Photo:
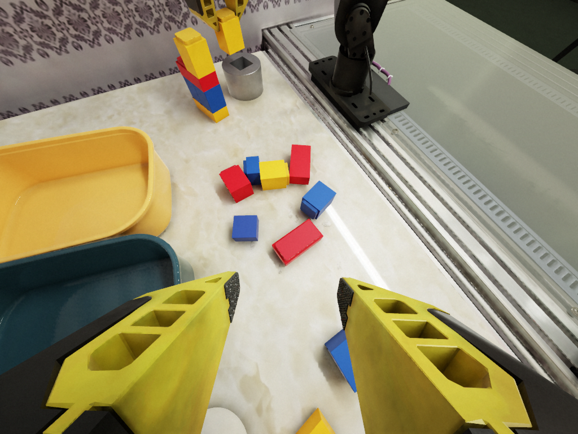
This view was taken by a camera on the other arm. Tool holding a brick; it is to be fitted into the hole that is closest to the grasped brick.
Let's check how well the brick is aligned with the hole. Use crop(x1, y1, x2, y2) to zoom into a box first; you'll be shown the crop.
crop(190, 0, 290, 100)
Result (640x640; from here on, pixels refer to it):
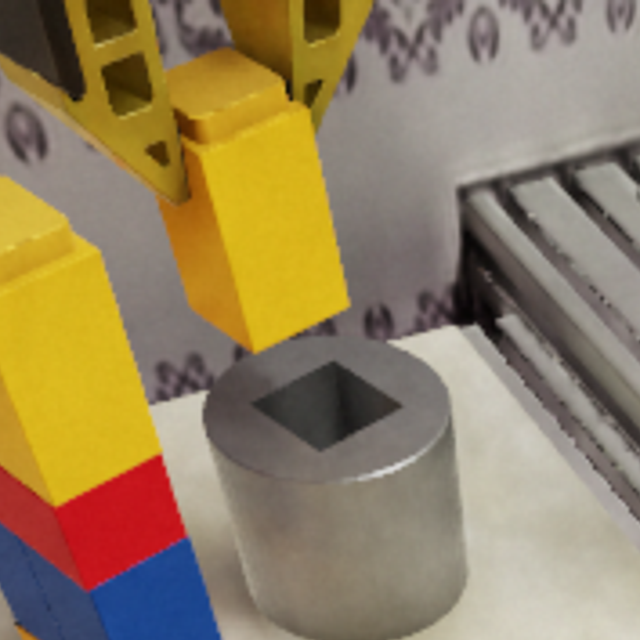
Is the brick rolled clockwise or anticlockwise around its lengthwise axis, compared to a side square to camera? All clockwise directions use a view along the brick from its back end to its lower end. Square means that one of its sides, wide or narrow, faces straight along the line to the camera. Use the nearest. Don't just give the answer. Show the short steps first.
Across its lower end, its midline runs from (221, 331) to (317, 285)
Square to the camera, that would run from (212, 318) to (327, 297)
So it's rolled about 26° anticlockwise
Answer: Anticlockwise
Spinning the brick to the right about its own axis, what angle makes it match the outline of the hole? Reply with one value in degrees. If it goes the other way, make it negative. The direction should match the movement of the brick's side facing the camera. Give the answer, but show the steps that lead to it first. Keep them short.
Across its lower end, its midline runs from (221, 331) to (317, 285)
Matched to the hole, that would run from (224, 332) to (314, 283)
So it's rolled about 4° to the left
Answer: 4
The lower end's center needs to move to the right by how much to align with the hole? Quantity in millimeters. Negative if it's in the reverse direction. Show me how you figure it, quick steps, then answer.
Lower end at (269, 307), hole at (327, 405)
Gap along the axis ≈ 25.4 mm
Pushed straight in, it lands at (293, 416)
Its miss has a component of 35.5 px to the left
Scale that way ≈ 3.42 px/mm
Offset = 35.5 / 3.42 = 10.4 mm
Answer: 10.4
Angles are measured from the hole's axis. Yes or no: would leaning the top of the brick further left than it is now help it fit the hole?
no
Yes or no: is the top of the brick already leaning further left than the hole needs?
yes
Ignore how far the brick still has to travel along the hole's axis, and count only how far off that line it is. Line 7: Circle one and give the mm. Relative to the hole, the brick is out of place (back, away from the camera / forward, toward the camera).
Forward, toward the camera, 3.6 mm
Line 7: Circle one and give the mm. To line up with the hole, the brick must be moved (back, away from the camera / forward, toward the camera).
Back, away from the camera, 3.6 mm
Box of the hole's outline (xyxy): [249, 360, 404, 452]
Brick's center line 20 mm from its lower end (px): (244, 210)
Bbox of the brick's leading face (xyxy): [189, 263, 350, 354]
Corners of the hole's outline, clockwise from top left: (249, 403), (333, 360), (404, 406), (320, 452)
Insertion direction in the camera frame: [-0.02, 0.38, 0.92]
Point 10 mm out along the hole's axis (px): (319, 364)
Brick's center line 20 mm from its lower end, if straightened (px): (248, 210)
